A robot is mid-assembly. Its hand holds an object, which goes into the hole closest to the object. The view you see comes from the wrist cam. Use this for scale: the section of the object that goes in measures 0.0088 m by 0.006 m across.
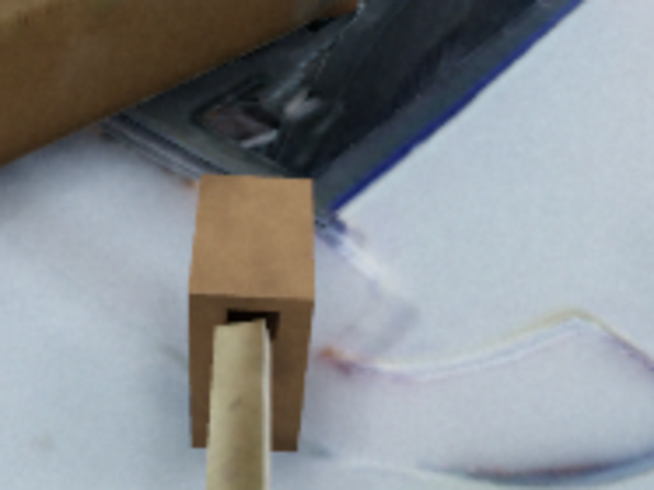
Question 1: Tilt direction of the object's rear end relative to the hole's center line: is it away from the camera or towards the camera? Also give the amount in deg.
Towards, 3°

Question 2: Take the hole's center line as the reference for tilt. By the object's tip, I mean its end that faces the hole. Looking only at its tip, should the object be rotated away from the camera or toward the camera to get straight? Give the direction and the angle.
Toward the camera, 3°

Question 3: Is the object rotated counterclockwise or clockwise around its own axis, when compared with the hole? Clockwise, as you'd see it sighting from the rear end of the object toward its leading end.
Counterclockwise

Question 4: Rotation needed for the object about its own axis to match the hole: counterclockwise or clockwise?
Clockwise

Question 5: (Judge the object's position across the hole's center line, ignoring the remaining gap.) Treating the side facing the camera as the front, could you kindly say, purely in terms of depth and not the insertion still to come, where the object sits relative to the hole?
In front of it

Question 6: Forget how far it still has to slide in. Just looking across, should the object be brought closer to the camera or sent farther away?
farther away
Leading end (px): (243, 335)
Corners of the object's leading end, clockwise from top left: (214, 326), (264, 319), (271, 343), (222, 350)
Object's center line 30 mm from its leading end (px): (239, 472)
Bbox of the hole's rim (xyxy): [224, 308, 280, 338]
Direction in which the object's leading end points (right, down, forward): [-0.05, -0.52, 0.85]
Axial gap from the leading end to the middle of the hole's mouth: 11.6 mm
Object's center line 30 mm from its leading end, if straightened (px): (237, 479)
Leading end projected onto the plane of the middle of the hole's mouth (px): (245, 287)
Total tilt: 4°
